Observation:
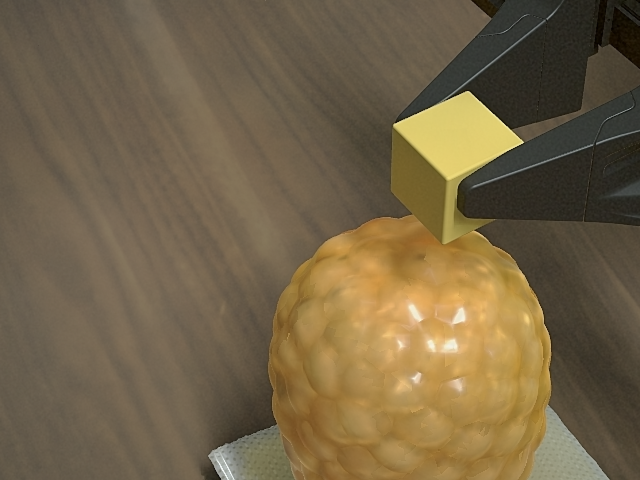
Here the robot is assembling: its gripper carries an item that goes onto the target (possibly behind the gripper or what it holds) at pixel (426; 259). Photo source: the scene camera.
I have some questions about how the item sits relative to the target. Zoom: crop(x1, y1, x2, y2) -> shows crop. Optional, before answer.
crop(340, 110, 570, 340)
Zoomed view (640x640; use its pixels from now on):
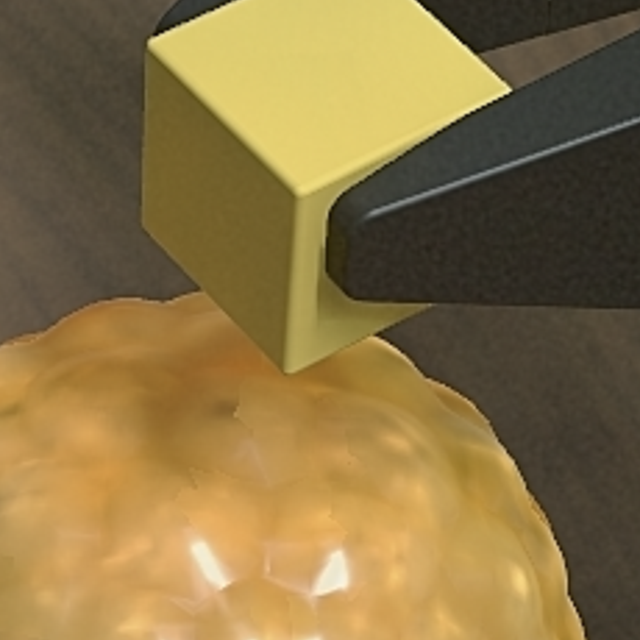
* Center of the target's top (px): [240, 416]
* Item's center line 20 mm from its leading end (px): [326, 100]
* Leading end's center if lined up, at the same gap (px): [245, 264]
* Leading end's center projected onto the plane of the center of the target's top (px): [306, 404]
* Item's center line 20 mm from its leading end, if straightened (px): [323, 103]
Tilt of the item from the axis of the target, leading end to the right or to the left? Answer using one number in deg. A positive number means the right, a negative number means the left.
-0.7
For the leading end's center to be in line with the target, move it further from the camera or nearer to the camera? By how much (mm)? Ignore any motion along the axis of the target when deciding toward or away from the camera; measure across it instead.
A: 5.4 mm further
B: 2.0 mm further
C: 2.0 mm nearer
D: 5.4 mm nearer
C
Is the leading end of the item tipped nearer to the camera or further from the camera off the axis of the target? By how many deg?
Nearer, 1.4°
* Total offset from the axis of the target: 6.9 mm
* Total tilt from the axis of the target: 1.5°
